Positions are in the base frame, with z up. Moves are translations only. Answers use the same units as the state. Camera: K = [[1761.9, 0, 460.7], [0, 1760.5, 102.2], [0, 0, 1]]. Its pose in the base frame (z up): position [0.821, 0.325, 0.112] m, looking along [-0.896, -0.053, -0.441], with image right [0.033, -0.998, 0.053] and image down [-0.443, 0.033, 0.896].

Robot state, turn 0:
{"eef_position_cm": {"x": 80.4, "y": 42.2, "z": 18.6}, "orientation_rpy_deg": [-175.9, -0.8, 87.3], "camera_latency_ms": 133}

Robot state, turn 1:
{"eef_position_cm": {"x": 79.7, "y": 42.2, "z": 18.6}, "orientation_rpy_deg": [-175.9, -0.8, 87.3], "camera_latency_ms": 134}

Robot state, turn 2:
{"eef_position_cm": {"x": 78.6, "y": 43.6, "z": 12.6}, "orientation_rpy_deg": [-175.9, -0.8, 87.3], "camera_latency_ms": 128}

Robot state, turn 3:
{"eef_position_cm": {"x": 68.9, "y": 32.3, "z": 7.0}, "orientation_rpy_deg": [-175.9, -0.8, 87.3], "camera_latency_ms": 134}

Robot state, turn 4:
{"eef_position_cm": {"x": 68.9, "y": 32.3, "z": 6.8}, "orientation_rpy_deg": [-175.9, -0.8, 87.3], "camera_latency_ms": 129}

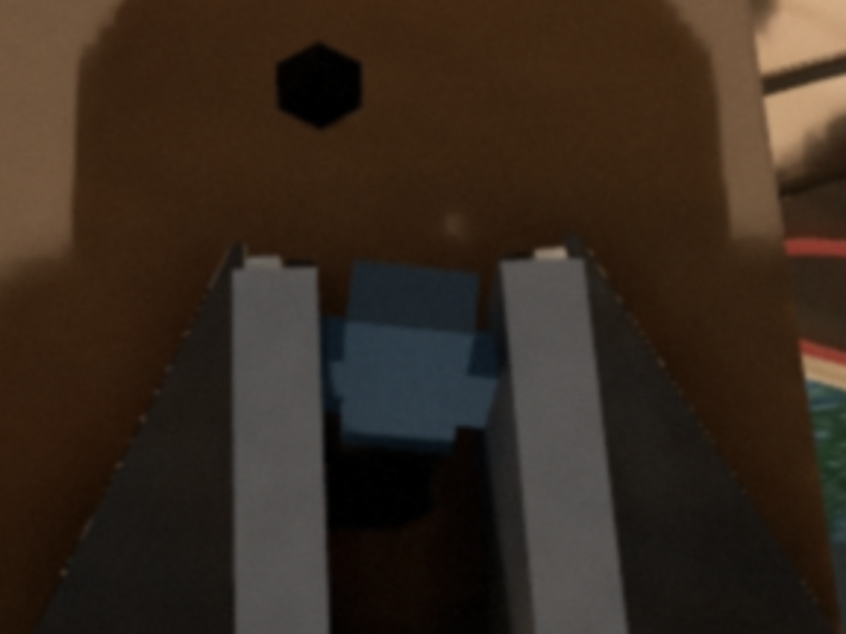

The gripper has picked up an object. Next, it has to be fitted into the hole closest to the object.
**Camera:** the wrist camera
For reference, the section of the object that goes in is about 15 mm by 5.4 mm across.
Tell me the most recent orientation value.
[-175.9, -0.8, 87.3]

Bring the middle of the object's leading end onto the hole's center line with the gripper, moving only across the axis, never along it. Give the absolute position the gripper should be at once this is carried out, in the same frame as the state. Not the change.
{"x": 68.9, "y": 32.9, "z": 7.0}

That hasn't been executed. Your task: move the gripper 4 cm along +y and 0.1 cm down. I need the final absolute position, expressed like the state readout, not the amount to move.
{"x": 68.9, "y": 36.3, "z": 6.7}
